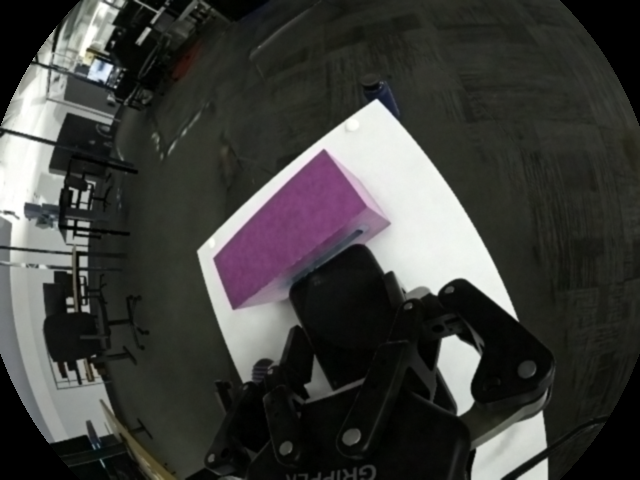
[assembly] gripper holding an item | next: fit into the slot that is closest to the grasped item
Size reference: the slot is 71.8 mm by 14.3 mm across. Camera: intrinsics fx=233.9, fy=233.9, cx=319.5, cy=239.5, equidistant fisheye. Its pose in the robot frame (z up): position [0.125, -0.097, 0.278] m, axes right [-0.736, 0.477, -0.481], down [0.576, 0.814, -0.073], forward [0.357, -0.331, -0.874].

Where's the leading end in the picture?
x=323, y=265
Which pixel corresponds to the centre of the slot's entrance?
x=320, y=260
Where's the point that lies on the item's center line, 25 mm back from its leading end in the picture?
x=339, y=296
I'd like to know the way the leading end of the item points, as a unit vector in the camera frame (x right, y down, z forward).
[-0.42, -0.79, 0.44]
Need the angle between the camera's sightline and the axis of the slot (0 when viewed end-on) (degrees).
75°
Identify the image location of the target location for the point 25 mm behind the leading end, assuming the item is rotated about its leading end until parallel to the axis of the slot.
x=341, y=296
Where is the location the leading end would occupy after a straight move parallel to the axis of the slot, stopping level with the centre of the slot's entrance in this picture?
x=320, y=261
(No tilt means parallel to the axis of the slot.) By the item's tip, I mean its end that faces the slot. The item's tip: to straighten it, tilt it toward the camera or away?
Toward, by 6°.
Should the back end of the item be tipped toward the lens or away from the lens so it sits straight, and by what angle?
Away from the lens, 6°
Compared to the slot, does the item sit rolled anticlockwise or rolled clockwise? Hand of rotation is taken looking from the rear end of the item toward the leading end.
Clockwise
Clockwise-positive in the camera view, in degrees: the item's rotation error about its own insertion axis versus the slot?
7°
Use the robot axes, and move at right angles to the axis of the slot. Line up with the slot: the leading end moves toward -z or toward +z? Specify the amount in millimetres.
+z, 2 mm
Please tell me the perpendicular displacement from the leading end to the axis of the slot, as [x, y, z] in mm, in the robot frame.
[-0.8, 0.0, 1.5]
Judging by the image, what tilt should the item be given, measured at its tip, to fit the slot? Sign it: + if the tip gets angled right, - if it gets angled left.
-2°
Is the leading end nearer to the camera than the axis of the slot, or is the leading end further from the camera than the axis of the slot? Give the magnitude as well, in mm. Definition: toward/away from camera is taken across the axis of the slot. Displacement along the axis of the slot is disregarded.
Hard to tell from this view: somewhere between 5 mm nearer and 7 mm further. I'd look again from closer, or from another side.
